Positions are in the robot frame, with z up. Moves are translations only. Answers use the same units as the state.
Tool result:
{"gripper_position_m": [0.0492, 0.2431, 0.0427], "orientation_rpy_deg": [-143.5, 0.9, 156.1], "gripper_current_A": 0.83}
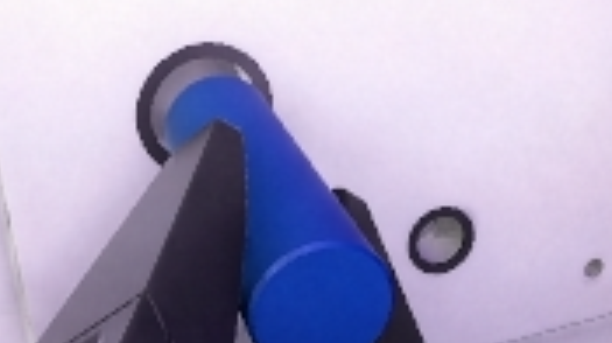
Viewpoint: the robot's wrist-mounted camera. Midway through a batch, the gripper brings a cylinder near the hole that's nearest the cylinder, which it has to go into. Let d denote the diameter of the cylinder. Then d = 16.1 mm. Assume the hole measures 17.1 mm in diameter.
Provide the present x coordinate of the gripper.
0.0492 m
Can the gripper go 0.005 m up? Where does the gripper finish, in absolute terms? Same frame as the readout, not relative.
[0.0492, 0.2431, 0.0477]
